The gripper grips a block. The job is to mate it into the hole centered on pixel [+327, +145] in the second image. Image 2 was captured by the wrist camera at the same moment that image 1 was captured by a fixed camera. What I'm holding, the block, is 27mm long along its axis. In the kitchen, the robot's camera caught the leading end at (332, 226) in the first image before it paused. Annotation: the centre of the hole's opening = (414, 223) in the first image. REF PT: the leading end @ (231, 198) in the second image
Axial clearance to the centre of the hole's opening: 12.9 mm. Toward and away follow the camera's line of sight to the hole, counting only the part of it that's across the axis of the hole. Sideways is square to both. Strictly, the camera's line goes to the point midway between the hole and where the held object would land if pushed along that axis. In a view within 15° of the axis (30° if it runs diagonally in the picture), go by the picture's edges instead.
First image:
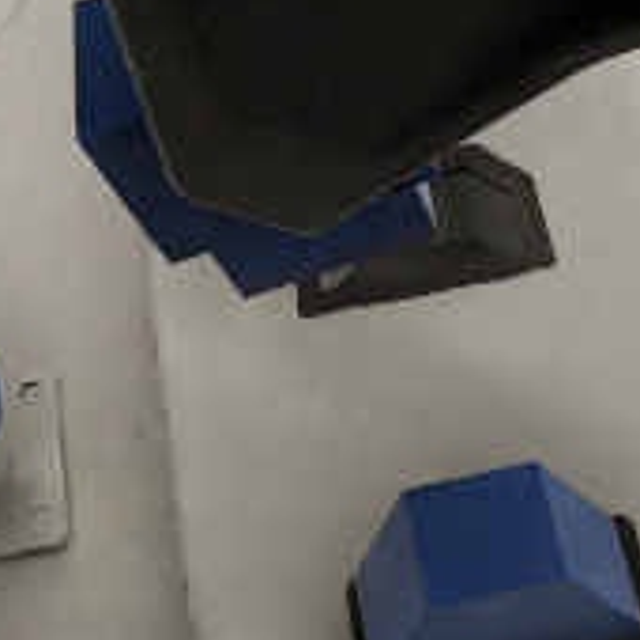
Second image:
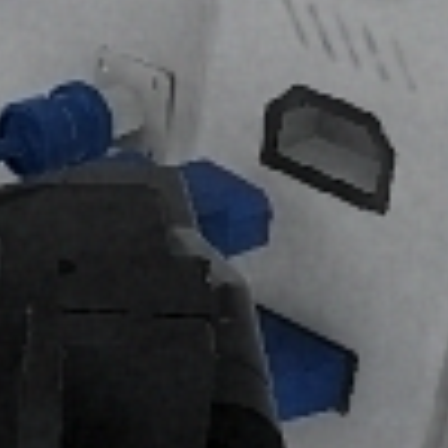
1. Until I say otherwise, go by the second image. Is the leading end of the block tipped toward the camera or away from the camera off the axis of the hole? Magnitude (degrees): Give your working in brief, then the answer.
Leading end at (231, 198)
10 mm back along its center line: (178, 214)
If it were straight, that would be at (187, 218)
The difference has a component of 7.1 px away from the camera
At about 5.12 px/mm, that's 7.1 / 5.12 = 1.4 mm
Its back end leans asin(1.4 / 10) = 8° that way, so its leading end points toward the camera
Answer: Toward, 8°

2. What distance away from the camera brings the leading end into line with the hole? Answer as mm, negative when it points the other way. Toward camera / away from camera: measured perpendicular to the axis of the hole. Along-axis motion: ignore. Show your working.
The second image: leading end at (231, 198), hole at (327, 145)
The first image: leading end at (332, 226), hole at (414, 223)
Let g be the gap along the axis, d the offset away from the second image's camera, and s the offset downward in the second image
s ≈ 1.3 mm
In the second image it looks 15.7 mm out along the axis: 0.6 g + 0.8 d = 15.7
In the first image it looks 0.8 mm out along the axis: 0.55 g - 0.56 d - 0.62 s = 0.8
Solving: g = 13.0 mm, d = 9.9 mm
Answer: -9.9

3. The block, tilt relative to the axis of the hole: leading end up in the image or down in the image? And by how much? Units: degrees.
Down, 6°

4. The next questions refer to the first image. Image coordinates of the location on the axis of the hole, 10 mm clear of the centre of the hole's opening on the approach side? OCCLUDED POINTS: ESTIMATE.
(404, 157)

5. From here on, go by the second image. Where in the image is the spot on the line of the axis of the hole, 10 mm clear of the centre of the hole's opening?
(288, 162)

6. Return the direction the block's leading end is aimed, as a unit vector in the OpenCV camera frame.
[0.76, -0.24, 0.60]

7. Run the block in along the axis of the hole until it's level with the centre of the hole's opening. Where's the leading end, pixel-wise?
(283, 174)

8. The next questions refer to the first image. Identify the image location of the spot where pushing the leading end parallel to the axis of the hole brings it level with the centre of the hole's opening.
(352, 309)
